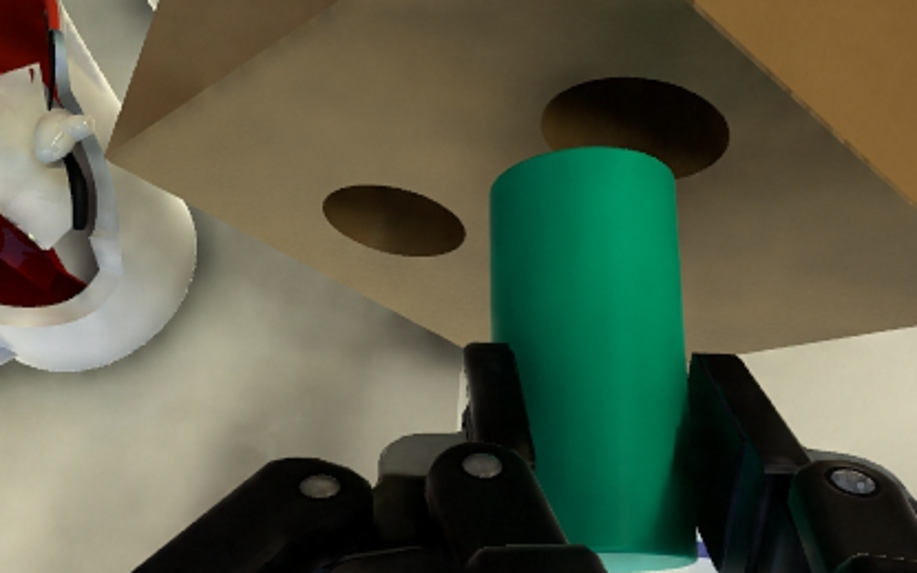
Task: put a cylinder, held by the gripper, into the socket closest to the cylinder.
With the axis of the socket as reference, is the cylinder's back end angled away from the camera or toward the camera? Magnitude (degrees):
Away, 5°

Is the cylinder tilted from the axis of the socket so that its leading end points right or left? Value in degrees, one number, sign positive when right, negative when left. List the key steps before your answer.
Leading end at (580, 187)
50 mm back along its center line: (593, 488)
If it were straight, that would be at (529, 477)
The difference has a component of 65.0 px right
At about 6.76 px/mm, that's 65.0 / 6.76 = 9.6 mm
Its back end leans asin(9.6 / 50) = 11° that way, so its leading end points left
Answer: -11

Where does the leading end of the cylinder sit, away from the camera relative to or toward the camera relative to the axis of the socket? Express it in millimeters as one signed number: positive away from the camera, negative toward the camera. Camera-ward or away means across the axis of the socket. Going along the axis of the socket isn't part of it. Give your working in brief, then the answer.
Leading end at (580, 187), socket at (632, 133)
Gap along the axis ≈ 13.6 mm
Pushed straight in, it lands at (592, 118)
Its miss has a component of 10.3 px toward the camera
Scale that way ≈ 3.34 px/mm
Offset = 10.3 / 3.34 = 3.1 mm
Answer: -3.1

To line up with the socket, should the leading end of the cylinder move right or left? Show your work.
Leading end at (580, 187), socket at (632, 133)
Gap along the axis ≈ 13.6 mm
Pushed straight in, it lands at (592, 118)
Its miss has a component of 42.2 px left
Scale that way ≈ 5.98 px/mm
Offset = 42.2 / 5.98 = 7.1 mm
Answer: Right
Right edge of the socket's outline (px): (728, 145)
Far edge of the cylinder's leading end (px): (574, 224)
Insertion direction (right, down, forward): [0.21, -0.92, 0.34]
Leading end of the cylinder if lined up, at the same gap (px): (621, 202)
